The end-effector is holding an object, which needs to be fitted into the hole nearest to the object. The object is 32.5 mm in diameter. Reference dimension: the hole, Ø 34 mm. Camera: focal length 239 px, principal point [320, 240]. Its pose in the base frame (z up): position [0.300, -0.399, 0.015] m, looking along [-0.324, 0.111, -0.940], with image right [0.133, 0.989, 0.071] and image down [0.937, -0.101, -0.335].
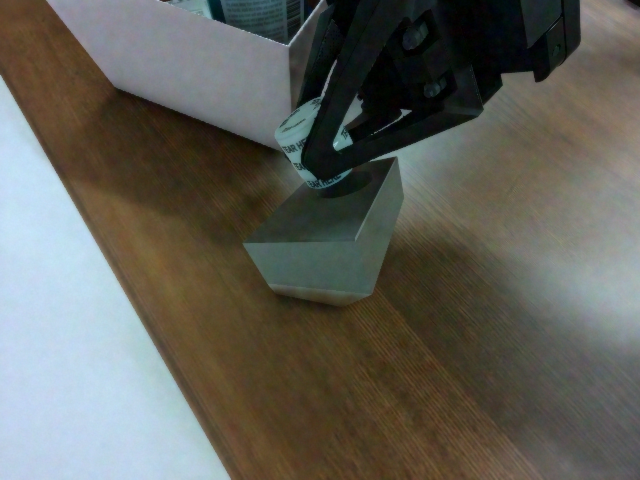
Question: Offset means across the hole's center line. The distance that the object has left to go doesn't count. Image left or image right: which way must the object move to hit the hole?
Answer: Image right

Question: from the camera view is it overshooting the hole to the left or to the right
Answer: to the left

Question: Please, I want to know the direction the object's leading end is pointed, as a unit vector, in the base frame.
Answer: [0.44, 0.51, -0.74]

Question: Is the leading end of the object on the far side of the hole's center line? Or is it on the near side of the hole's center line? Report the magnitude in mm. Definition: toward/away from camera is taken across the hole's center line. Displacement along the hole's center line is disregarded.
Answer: 2 mm to the near side

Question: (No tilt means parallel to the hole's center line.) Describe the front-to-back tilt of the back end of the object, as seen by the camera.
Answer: Leaning toward the camera

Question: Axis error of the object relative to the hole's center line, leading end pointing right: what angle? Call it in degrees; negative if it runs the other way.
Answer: 12

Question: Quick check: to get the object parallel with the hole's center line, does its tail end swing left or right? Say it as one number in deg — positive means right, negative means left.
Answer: 12

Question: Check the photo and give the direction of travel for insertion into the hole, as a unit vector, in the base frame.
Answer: [0.63, 0.30, -0.72]

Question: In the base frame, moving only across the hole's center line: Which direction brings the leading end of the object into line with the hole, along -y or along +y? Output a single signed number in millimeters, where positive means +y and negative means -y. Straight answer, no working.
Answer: 4
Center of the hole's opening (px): [344, 183]
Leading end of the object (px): [332, 169]
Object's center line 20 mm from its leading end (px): [313, 138]
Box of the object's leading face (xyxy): [308, 150, 358, 190]
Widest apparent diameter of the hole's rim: 59 px
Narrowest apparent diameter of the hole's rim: 21 px
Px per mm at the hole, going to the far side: 0.6
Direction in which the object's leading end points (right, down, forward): [0.51, 0.60, 0.61]
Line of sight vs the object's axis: 64°
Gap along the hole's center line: 11 mm
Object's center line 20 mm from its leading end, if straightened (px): [320, 132]
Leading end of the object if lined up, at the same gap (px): [338, 166]
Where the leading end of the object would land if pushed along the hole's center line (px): [337, 187]
